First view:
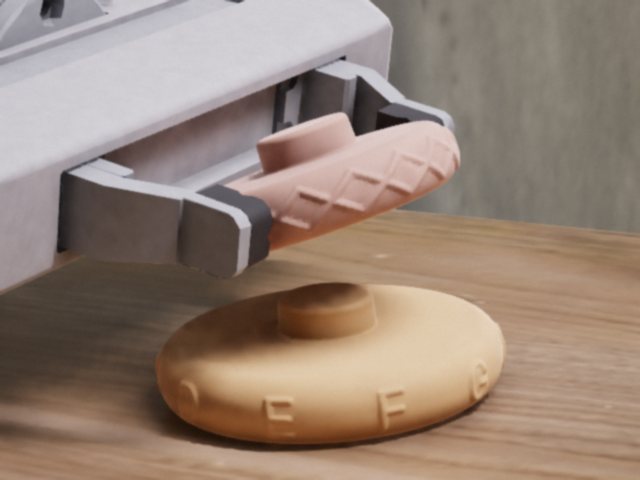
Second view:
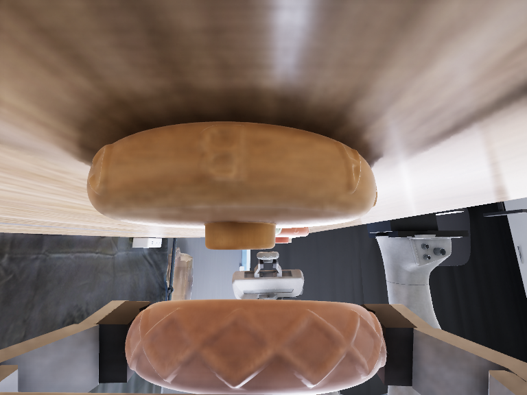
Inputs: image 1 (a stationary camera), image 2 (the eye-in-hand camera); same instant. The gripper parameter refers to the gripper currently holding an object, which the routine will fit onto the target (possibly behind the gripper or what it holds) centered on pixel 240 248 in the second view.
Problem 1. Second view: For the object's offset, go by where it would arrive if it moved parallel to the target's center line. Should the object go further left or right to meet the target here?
left

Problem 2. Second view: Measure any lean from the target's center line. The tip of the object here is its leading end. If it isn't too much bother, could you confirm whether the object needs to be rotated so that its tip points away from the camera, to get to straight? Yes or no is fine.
No

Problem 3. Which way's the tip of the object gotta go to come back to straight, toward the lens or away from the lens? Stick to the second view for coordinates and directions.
Toward

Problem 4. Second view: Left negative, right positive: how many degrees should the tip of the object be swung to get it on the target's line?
-2°

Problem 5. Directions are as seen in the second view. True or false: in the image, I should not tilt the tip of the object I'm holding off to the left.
False
